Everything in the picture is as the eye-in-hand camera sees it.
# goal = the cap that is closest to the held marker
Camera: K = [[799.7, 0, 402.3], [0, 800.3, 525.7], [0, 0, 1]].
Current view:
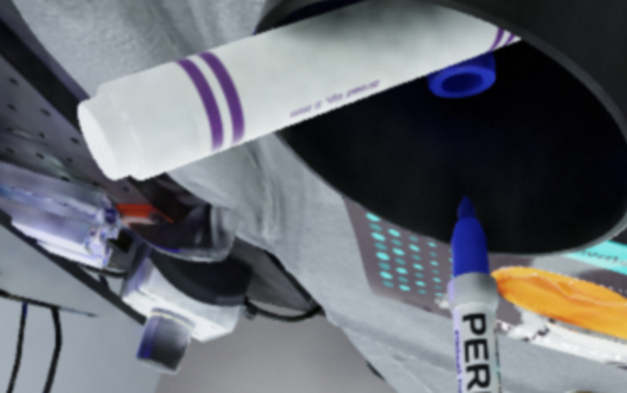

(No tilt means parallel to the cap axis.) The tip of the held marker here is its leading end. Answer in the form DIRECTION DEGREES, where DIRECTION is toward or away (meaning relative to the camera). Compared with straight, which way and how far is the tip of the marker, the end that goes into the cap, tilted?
away 18
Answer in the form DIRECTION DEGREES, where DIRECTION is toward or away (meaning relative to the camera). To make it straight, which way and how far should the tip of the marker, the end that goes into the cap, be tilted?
toward 18
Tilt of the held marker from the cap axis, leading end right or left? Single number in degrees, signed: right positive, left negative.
1
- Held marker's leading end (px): (465, 198)
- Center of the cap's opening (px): (462, 83)
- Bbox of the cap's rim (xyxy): [442, 73, 482, 92]
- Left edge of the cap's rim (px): (441, 86)
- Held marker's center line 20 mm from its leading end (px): (471, 273)
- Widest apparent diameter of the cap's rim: 41 px
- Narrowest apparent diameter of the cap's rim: 18 px
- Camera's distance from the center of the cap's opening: 21.7 cm
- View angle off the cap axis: 67°
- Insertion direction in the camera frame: [-0.10, -0.99, -0.09]
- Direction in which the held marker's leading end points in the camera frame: [-0.05, -0.97, 0.22]
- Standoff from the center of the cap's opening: 26.2 mm
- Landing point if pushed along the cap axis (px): (455, 84)
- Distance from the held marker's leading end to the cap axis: 1.5 mm
